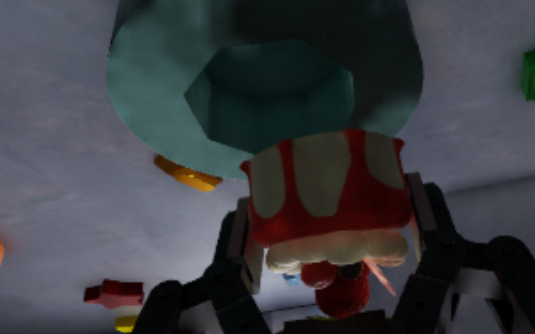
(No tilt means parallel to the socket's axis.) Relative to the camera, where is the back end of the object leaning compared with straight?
Away from the camera
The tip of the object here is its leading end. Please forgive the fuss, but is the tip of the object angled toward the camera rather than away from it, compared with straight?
Yes
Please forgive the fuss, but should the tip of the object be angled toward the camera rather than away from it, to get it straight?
No
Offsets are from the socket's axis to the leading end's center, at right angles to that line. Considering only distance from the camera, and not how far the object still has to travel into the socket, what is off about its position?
It is too far from the camera
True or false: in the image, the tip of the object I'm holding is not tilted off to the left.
False
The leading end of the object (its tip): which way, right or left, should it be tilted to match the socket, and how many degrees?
Right, 3°
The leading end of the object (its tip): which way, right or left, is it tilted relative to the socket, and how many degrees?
Left, 3°
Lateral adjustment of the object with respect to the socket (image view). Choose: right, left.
Left
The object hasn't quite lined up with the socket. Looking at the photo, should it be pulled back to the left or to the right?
It should be pulled back to the left.
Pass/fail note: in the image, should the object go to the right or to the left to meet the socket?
To the left
